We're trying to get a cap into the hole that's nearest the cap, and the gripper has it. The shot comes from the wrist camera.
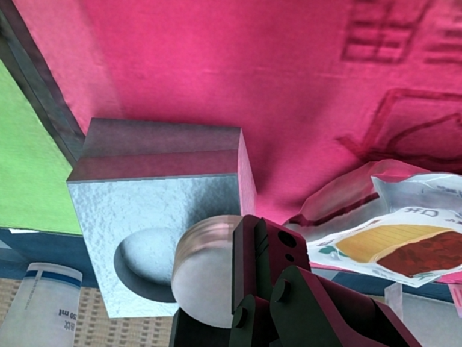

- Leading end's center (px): [230, 258]
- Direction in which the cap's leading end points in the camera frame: [0.03, -0.53, 0.85]
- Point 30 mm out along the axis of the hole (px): [152, 327]
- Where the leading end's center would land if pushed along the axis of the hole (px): [231, 240]

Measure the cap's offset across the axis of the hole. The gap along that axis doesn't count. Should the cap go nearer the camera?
No

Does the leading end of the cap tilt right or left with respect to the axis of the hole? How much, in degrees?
0°
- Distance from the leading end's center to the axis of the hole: 30.5 mm
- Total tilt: 1°
